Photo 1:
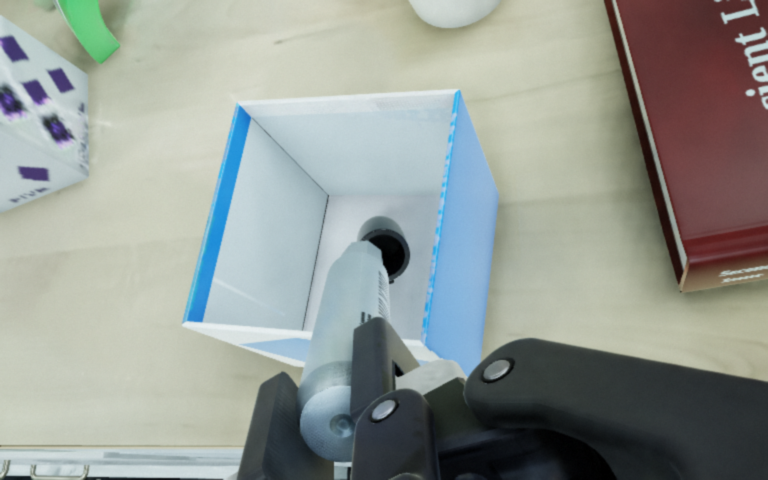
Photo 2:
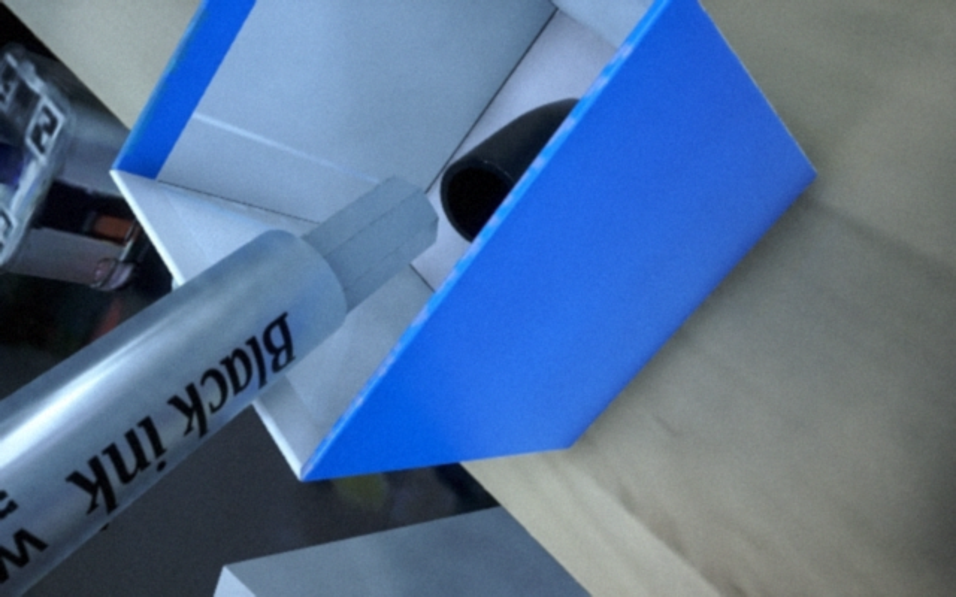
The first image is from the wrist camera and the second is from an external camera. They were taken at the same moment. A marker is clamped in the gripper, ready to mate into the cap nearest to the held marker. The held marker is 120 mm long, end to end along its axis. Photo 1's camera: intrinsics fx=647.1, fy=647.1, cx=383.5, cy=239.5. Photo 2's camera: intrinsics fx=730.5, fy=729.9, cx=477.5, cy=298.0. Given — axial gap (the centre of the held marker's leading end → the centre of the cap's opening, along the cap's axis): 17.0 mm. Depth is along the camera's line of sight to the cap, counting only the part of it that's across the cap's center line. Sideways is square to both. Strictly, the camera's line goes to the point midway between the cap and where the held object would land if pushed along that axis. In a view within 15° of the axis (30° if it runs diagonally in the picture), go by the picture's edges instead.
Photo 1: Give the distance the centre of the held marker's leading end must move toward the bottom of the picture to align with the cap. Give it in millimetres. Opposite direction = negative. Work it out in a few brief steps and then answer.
Leading end at (362, 260), cap at (383, 255)
Gap along the axis ≈ 17.0 mm
Pushed straight in, it lands at (362, 250)
Its miss has a component of 5.8 px toward the top of the picture
Scale that way ≈ 2.4 px/mm
Offset = 5.8 / 2.4 = 2.4 mm
=> 2.4

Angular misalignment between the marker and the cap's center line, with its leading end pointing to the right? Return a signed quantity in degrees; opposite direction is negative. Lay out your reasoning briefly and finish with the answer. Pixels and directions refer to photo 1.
Leading end at (362, 260)
50 mm back along its center line: (357, 308)
If it were straight, that would be at (362, 301)
The difference has a component of 5.4 px to the left
At about 3.3 px/mm, that's 5.4 / 3.3 = 1.6 mm
Its tail end leans asin(1.6 / 50) = 2° that way, so its leading end points to the right
=> 2

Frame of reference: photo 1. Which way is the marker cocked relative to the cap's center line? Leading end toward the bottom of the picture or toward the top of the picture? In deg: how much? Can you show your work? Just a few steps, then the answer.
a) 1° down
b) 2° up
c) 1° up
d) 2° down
Leading end at (362, 260)
50 mm back along its center line: (357, 308)
If it were straight, that would be at (362, 301)
The difference has a component of 6.1 px toward the bottom of the picture
At about 3.15 px/mm, that's 6.1 / 3.15 = 1.9 mm
Its tail end leans asin(1.9 / 50) = 2° that way, so its leading end points toward the top of the picture
=> b
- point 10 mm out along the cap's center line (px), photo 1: (383, 262)
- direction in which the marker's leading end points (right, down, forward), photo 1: [0.00, -0.26, 0.97]
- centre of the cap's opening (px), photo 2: (482, 206)
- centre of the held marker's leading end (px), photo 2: (406, 213)
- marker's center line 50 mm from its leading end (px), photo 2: (209, 360)
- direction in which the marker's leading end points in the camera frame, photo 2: [0.54, -0.53, 0.65]
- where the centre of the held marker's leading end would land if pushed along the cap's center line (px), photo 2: (452, 178)

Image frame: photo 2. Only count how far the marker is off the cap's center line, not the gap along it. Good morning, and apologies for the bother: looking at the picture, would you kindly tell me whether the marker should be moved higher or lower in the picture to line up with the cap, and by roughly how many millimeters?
Lower, by 8.6 mm

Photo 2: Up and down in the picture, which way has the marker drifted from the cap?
Up
